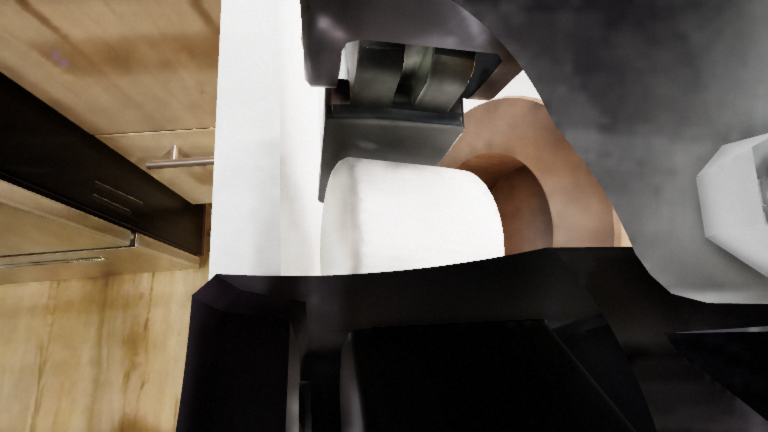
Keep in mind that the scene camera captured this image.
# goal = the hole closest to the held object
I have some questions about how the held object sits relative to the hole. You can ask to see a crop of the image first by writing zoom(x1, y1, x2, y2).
zoom(220, 22, 630, 432)
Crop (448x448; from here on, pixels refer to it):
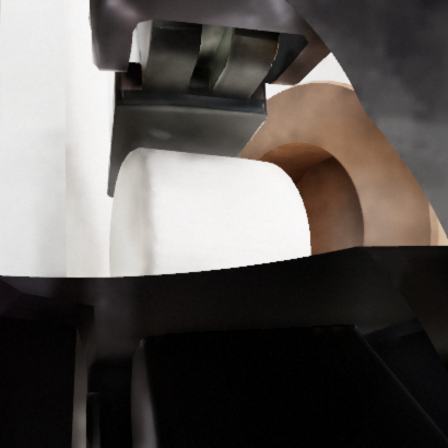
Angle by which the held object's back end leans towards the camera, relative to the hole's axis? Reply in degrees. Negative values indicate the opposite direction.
-10
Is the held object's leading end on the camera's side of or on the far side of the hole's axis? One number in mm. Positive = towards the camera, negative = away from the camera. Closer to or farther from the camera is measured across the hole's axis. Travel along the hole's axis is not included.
-3.0
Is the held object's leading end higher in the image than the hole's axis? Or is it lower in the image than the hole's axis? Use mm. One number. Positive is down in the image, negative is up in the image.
2.9
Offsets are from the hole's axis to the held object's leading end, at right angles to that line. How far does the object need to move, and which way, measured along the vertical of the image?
2.9 mm toward the top
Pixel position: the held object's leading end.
(255, 248)
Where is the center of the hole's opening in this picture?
(282, 233)
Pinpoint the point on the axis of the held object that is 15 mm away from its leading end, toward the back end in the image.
(175, 247)
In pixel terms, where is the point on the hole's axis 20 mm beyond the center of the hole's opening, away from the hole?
(183, 229)
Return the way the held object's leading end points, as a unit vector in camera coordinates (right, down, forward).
[0.95, 0.05, 0.32]
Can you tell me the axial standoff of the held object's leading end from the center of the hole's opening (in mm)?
3.5
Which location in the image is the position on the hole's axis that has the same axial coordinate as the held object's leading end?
(267, 232)
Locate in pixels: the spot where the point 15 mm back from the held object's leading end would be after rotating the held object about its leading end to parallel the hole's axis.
(182, 247)
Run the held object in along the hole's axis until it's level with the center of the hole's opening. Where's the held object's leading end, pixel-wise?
(271, 248)
